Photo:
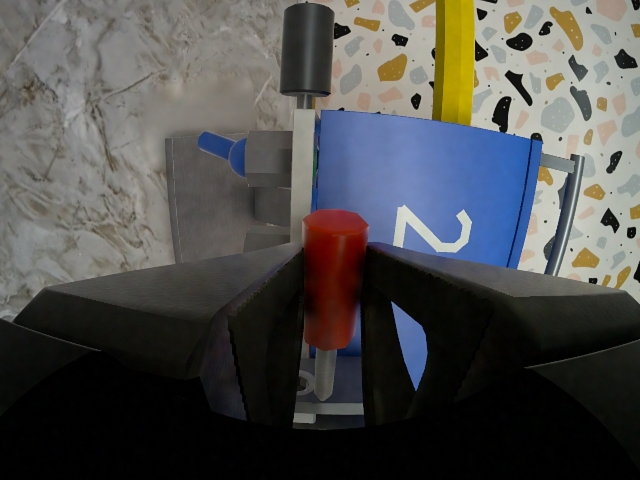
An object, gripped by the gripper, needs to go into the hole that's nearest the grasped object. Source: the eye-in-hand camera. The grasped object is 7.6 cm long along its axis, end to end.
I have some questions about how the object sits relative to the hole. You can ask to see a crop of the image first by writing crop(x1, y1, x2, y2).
crop(260, 330, 400, 470)
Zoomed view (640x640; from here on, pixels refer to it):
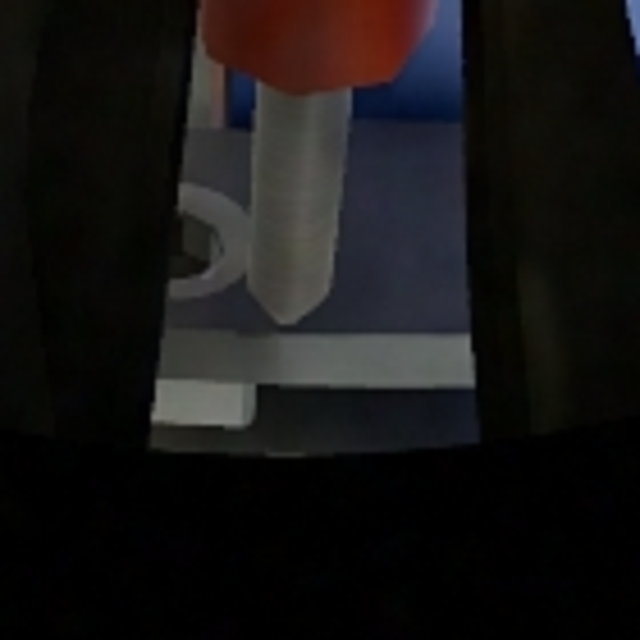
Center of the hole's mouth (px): (175, 239)
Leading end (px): (286, 312)
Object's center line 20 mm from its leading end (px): (297, 169)
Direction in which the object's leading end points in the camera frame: [-0.04, 0.90, 0.44]
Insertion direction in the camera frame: [-0.05, 0.94, 0.35]
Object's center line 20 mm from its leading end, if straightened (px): (299, 150)
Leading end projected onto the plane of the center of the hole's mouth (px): (282, 358)
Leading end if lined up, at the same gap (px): (175, 191)

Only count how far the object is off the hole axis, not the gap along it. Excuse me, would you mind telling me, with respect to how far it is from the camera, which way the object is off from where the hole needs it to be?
Too near the camera

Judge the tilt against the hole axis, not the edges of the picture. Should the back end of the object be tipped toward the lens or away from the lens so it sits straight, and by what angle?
Away from the lens, 6°

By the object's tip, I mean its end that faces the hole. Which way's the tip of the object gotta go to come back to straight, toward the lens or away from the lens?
Toward

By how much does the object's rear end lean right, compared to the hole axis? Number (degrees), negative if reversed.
0
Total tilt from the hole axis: 6°
